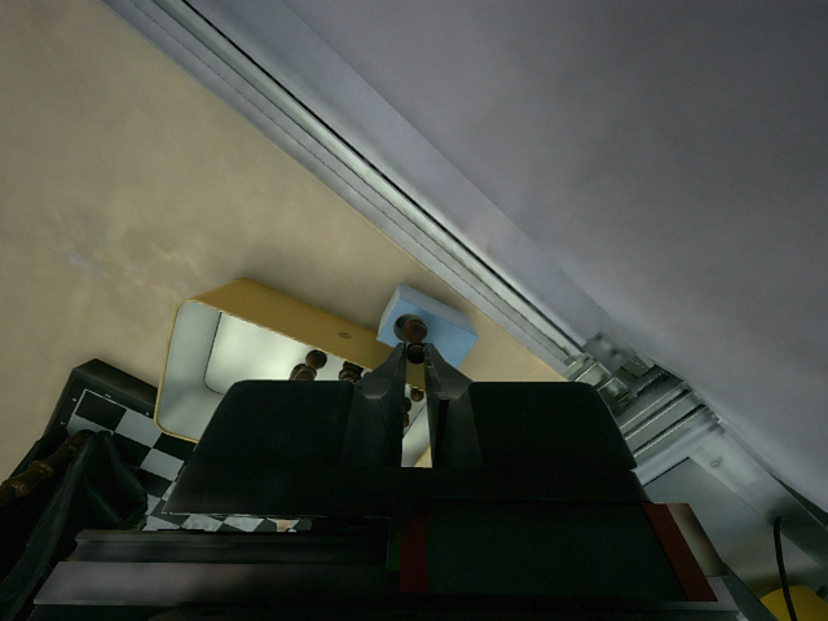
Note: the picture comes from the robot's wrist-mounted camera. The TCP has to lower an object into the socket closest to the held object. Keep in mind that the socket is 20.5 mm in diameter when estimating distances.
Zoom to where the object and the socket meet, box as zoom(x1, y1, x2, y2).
zoom(350, 270, 480, 400)
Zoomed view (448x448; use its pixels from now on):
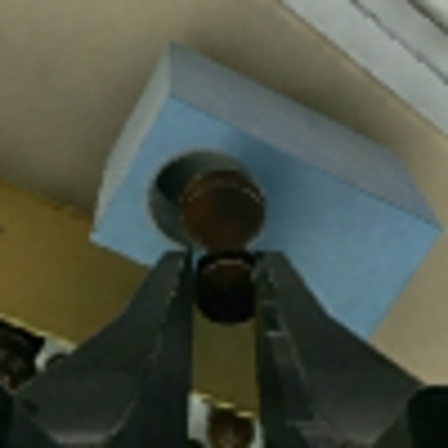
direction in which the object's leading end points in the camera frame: [-0.05, -0.63, 0.77]
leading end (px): (222, 197)
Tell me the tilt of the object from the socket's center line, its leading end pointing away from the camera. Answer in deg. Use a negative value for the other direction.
-18
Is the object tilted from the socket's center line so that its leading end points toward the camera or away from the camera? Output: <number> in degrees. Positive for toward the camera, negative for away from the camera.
18
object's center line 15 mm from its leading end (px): (226, 255)
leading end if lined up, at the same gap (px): (201, 208)
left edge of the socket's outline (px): (148, 205)
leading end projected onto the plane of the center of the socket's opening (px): (221, 190)
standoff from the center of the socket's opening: 3.4 mm
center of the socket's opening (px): (201, 201)
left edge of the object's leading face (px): (180, 200)
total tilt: 18°
